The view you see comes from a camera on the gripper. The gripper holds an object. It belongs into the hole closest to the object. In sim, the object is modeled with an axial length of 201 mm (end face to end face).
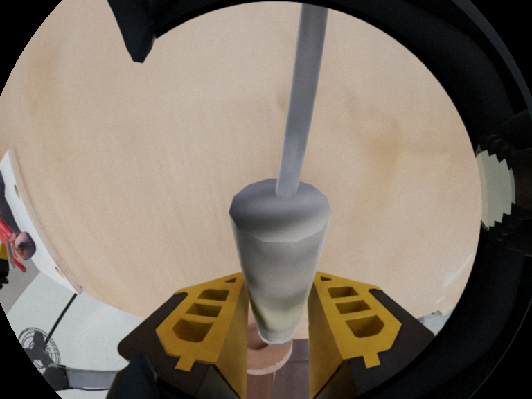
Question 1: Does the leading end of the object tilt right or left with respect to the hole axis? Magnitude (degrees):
Left, 1°

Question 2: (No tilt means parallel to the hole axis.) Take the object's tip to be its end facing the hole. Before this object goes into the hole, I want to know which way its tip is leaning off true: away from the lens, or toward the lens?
Away from the lens

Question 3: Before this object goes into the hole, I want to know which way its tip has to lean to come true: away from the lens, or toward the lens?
Toward the lens

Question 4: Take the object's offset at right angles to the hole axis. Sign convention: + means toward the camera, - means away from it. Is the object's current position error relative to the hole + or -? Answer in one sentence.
The error is +.

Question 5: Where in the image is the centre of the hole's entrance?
(255, 336)

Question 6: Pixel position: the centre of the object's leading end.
(276, 329)

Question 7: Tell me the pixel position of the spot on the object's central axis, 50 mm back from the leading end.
(279, 303)

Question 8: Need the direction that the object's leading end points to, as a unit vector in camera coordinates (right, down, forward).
[0.02, 0.80, 0.60]

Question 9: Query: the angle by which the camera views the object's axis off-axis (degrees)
16°

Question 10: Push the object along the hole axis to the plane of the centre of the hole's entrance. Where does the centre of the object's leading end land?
(277, 343)

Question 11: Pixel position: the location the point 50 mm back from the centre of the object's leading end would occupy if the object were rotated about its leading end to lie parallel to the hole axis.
(274, 290)

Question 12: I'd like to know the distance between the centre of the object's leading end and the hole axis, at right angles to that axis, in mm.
20.4 mm
